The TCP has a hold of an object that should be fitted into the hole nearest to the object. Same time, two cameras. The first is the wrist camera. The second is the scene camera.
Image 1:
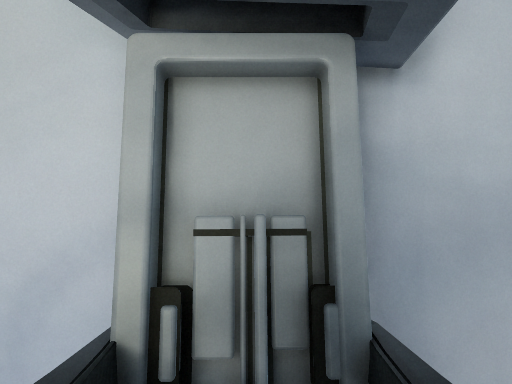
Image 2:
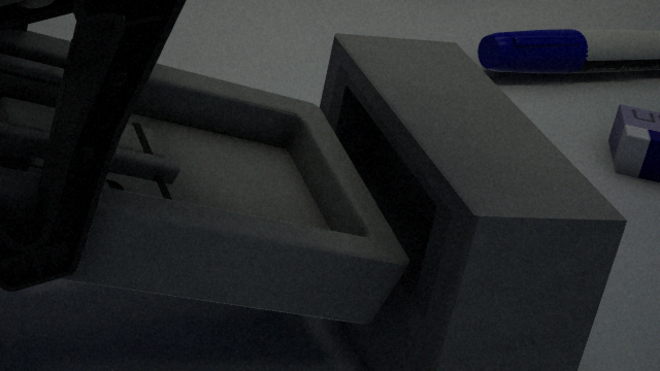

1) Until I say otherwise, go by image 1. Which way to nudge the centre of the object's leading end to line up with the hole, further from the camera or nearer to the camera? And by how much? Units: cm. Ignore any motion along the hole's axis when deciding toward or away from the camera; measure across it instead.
Nearer, 0.85 cm
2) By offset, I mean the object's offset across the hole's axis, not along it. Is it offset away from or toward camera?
Away
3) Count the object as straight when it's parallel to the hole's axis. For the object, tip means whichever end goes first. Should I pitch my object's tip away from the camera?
No.
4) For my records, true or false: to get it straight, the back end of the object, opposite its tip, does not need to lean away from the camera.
False
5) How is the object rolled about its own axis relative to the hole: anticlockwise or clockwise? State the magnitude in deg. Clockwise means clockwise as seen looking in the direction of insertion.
Clockwise, 9.4°
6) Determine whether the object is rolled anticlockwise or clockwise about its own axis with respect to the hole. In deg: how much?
Clockwise, 9.4°
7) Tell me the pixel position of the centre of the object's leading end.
(242, 50)
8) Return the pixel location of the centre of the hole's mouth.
(244, 18)
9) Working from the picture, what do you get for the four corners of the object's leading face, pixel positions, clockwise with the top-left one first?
(127, 30), (353, 31), (337, 66), (147, 66)
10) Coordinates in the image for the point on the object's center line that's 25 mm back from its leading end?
(242, 137)
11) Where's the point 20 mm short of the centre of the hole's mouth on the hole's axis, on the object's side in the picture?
(236, 98)
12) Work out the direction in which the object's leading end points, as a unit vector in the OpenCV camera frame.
[-0.01, -0.98, 0.17]
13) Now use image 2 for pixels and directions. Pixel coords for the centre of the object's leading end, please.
(345, 209)
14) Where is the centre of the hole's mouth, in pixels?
(378, 181)
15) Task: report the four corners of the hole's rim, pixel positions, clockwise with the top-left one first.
(346, 83), (437, 206), (414, 292), (329, 159)
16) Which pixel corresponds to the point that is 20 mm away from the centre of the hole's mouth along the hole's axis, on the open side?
(292, 177)
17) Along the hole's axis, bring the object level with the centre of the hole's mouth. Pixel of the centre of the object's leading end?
(367, 210)
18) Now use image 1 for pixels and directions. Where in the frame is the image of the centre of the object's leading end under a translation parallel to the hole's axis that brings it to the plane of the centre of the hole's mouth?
(244, 29)
